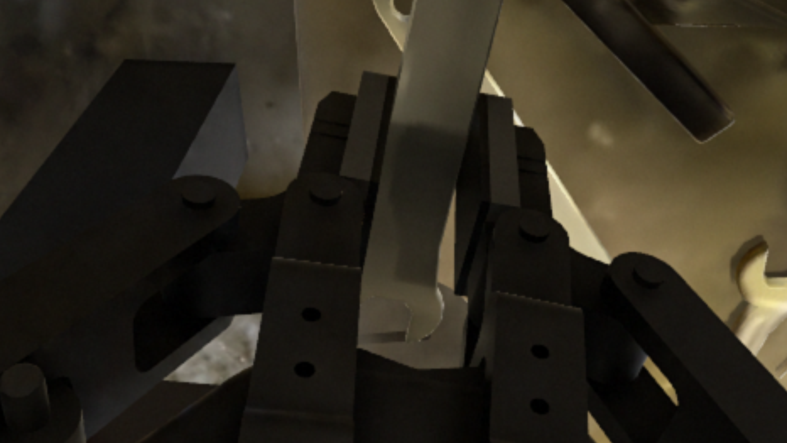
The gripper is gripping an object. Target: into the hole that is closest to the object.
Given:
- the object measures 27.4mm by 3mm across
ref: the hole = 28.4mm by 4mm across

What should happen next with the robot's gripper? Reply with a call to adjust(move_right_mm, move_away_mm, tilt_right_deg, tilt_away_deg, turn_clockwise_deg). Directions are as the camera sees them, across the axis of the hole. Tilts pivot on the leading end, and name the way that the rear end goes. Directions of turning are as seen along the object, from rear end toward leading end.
adjust(-1.1, 5.3, -16, 11, -1)
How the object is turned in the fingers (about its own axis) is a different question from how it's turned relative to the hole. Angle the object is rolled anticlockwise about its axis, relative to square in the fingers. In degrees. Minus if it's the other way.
-1
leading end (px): [380, 334]
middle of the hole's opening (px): [376, 338]
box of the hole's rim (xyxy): [322, 329, 430, 347]
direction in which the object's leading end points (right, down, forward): [-0.18, 0.68, 0.71]
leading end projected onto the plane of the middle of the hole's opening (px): [383, 350]
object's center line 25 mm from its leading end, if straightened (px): [362, 257]
